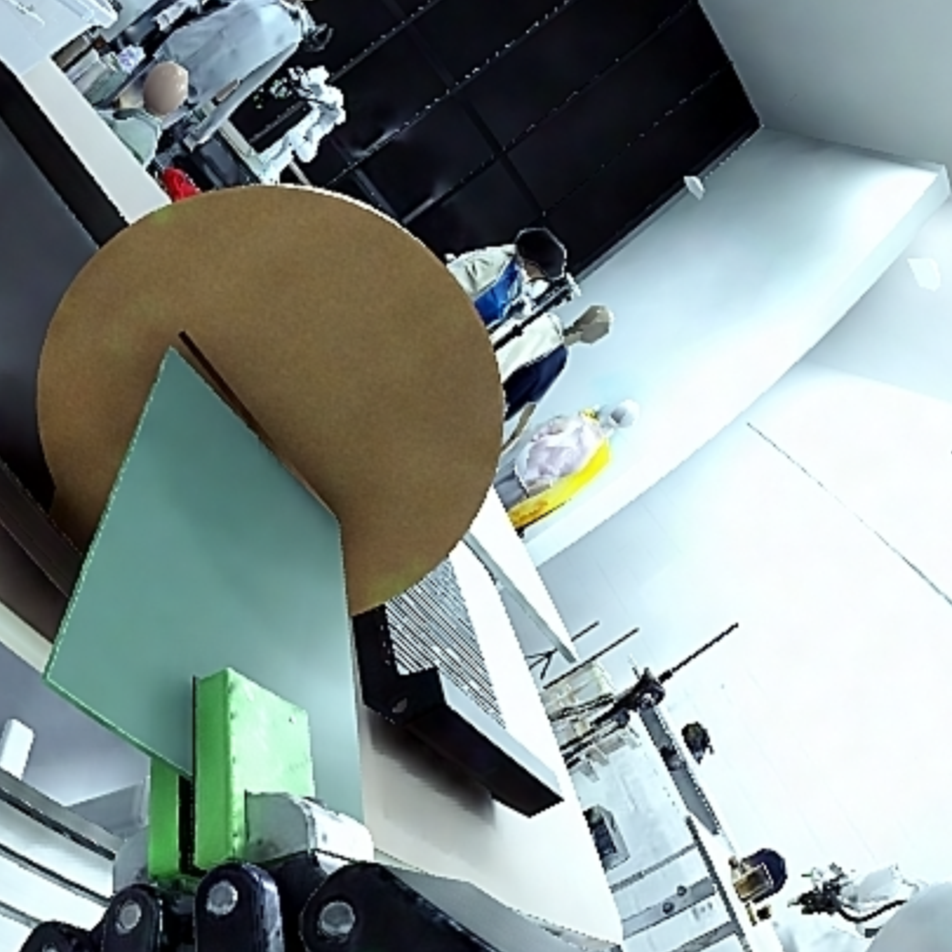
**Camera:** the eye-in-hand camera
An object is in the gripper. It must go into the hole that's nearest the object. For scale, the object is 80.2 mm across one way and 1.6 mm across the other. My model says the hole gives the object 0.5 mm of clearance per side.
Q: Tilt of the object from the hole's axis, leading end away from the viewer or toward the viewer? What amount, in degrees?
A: 8° toward

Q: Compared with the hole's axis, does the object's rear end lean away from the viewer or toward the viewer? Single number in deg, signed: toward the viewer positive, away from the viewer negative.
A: -8

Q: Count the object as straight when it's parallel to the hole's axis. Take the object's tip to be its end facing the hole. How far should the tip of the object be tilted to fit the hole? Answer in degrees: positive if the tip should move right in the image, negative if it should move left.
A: +7°

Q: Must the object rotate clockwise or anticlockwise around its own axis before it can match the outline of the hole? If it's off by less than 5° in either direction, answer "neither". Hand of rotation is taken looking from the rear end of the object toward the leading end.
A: neither

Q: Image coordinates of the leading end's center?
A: [258, 441]

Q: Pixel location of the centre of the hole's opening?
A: [261, 432]

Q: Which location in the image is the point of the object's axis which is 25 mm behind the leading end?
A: [254, 488]

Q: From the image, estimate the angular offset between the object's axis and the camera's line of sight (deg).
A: 31

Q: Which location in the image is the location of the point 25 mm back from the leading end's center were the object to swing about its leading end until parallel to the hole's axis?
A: [247, 475]

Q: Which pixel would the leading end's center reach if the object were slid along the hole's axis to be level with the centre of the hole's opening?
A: [261, 432]

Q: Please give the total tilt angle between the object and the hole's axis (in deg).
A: 11
